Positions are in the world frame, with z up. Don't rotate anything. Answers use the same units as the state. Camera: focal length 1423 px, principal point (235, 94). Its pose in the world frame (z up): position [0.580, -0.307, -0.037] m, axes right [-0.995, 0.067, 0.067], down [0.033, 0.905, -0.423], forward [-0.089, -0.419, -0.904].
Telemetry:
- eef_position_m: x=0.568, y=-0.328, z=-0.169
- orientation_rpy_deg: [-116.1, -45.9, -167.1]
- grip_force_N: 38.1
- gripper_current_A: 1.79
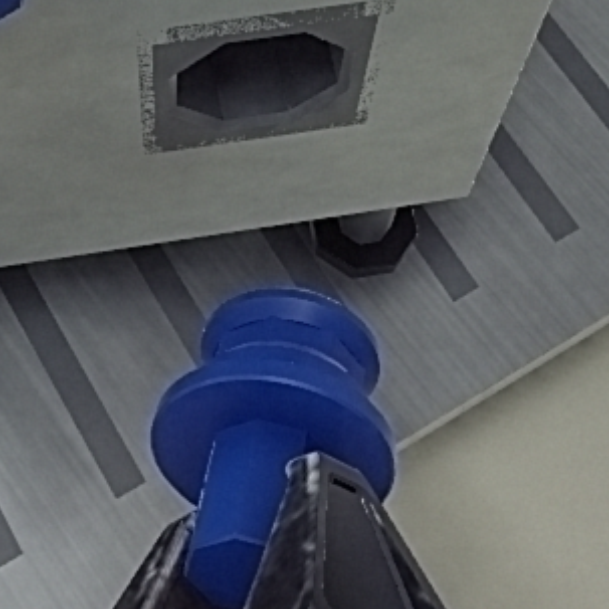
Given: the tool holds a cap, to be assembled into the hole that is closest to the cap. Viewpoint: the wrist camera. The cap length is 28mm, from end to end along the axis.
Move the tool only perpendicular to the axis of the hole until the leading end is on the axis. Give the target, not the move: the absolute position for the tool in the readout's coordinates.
x=0.566, y=-0.328, z=-0.169
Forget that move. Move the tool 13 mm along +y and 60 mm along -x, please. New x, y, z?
x=0.508, y=-0.315, z=-0.169
